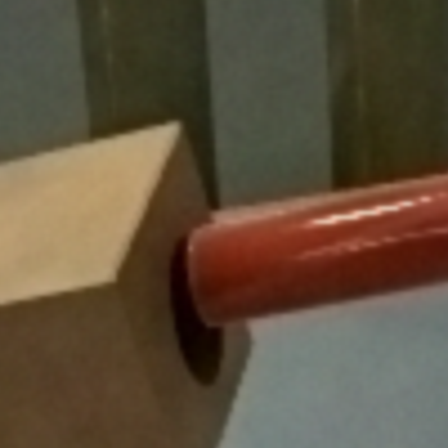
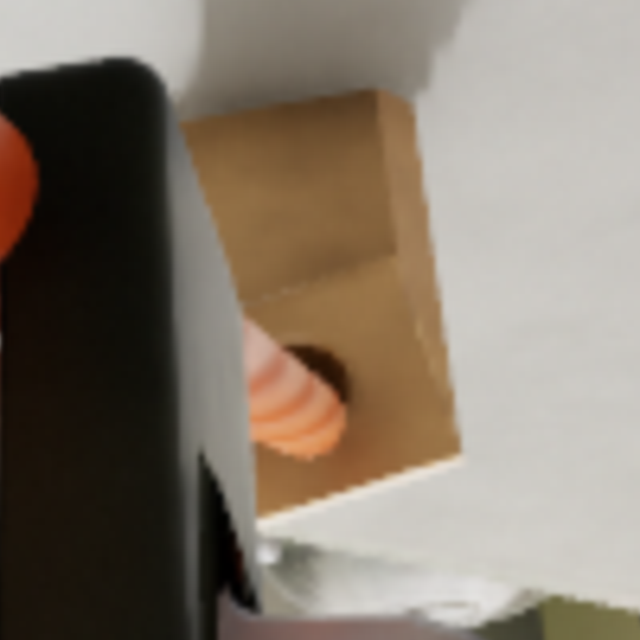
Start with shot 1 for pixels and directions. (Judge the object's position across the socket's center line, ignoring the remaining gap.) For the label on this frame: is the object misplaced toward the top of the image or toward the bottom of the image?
Top
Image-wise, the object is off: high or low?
High
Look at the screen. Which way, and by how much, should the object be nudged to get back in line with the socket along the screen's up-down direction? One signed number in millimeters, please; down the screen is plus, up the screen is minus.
+2.7 mm
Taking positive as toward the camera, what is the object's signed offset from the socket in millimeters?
+2.5 mm
